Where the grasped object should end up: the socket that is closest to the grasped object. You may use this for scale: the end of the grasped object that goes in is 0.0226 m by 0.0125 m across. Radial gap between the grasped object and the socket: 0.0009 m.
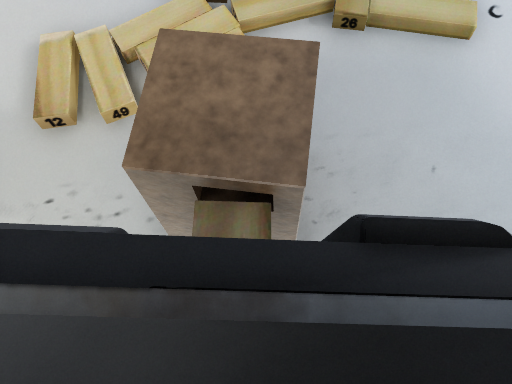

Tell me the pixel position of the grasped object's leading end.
(233, 209)
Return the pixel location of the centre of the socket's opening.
(234, 199)
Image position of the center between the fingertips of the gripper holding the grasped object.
(228, 313)
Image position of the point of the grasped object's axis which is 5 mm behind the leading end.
(232, 225)
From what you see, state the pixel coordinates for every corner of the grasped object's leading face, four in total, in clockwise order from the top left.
(194, 199), (272, 202), (268, 219), (197, 216)
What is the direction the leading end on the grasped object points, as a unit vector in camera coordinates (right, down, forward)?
[0.01, -0.89, 0.45]
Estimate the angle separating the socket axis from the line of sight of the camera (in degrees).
69
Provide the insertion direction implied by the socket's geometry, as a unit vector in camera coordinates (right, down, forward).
[0.13, -0.91, 0.39]
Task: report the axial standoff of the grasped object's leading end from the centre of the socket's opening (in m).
0.004
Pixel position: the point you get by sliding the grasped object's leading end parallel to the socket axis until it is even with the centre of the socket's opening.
(235, 199)
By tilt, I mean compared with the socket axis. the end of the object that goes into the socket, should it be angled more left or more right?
right
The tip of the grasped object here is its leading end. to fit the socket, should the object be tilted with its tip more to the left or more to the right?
right
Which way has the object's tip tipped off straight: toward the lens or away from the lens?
Away from the lens, by 5°.
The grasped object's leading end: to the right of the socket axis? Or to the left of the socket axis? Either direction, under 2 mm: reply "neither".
neither
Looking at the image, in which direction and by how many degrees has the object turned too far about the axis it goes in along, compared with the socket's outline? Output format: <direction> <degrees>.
clockwise 4
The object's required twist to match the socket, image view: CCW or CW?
CCW
